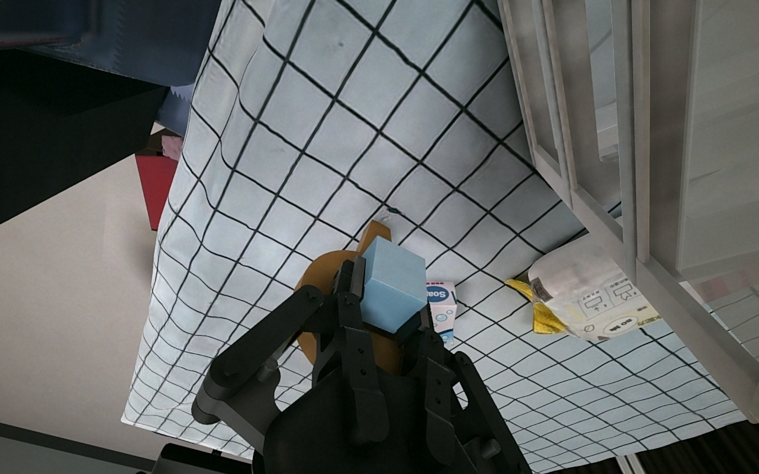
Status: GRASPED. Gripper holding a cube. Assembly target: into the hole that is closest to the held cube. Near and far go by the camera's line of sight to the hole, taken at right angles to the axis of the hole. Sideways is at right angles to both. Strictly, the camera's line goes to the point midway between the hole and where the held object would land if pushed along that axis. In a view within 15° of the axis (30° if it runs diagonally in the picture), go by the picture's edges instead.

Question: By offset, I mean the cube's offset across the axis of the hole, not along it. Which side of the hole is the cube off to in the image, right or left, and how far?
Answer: Left, 4 mm
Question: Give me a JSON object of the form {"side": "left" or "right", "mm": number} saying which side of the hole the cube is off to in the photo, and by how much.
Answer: {"side": "left", "mm": 4}
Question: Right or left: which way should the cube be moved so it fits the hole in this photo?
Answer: right
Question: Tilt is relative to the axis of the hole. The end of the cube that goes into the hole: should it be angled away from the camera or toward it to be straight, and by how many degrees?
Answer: Toward the camera, 4°
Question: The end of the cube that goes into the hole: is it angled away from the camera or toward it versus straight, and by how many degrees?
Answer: Away from the camera, 4°
